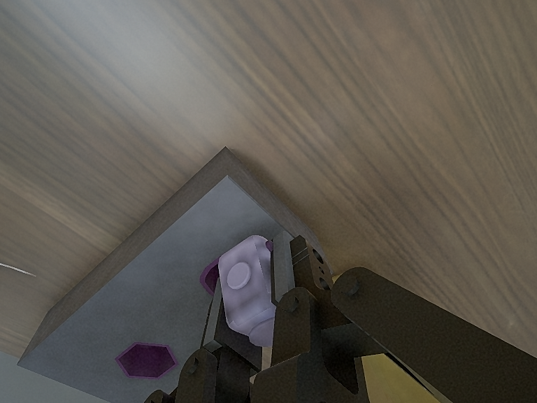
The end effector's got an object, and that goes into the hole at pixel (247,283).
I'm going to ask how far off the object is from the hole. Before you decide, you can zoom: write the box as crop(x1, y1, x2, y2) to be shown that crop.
crop(120, 130, 380, 390)
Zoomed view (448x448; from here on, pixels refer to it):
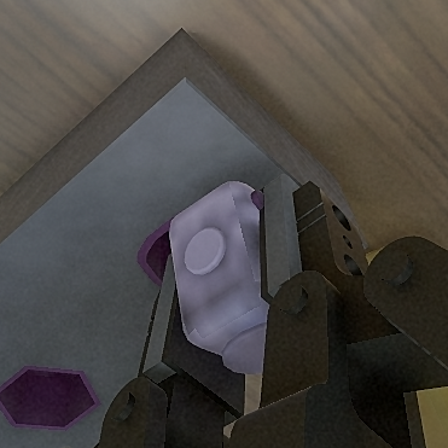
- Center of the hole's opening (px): (218, 265)
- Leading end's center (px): (239, 219)
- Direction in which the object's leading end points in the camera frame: [-0.21, -0.65, 0.73]
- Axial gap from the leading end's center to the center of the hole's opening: 13.6 mm
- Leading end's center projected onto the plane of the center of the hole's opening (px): (233, 188)
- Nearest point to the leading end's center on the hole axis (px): (223, 300)
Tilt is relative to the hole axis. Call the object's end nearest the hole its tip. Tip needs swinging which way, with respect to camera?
Away from the camera.
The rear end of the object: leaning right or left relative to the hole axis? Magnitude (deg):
Right, 3°
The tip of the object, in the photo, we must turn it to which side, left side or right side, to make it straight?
right
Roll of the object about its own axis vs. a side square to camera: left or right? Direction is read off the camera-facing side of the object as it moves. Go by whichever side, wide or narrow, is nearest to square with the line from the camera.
Left
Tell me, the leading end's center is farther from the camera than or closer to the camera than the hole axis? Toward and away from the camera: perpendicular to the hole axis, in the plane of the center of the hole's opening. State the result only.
Closer
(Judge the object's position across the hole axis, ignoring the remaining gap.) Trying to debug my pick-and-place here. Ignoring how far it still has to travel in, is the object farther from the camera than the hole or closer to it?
Closer
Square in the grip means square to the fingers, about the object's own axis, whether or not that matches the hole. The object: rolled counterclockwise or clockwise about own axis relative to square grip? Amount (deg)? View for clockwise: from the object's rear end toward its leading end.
0°
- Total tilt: 14°
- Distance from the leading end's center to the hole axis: 26.9 mm
